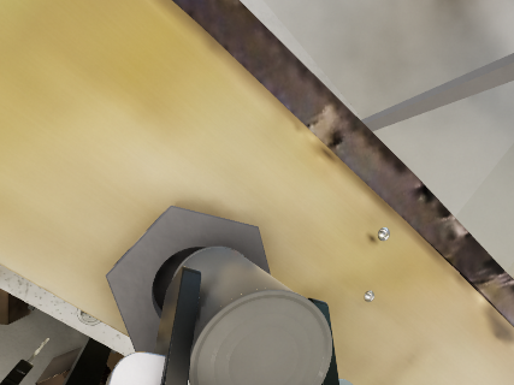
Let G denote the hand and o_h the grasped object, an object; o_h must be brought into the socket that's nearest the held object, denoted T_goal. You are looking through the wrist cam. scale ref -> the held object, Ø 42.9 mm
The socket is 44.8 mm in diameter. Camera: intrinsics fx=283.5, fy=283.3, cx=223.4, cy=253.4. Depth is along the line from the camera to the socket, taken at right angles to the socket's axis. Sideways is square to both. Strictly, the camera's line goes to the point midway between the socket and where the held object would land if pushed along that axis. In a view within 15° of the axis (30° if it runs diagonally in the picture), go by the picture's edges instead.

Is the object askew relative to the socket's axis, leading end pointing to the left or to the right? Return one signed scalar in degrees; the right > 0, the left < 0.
0
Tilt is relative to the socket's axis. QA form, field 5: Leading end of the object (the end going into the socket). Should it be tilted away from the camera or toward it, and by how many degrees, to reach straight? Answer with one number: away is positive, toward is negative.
4°
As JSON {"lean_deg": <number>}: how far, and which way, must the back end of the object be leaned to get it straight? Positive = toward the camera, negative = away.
{"lean_deg": 4}
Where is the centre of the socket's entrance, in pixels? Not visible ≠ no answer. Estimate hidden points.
(198, 292)
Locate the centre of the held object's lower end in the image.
(215, 289)
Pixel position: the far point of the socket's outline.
(220, 328)
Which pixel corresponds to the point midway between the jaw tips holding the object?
(243, 289)
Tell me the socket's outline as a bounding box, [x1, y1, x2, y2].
[151, 246, 242, 335]
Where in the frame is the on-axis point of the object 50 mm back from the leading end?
(250, 342)
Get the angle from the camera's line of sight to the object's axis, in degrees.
23°
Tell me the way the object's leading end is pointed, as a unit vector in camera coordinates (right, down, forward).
[-0.25, -0.21, 0.94]
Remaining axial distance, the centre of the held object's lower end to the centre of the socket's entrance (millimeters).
3.6 mm
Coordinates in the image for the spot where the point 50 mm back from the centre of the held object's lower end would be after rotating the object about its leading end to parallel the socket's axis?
(245, 334)
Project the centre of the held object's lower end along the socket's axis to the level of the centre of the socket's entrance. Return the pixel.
(213, 287)
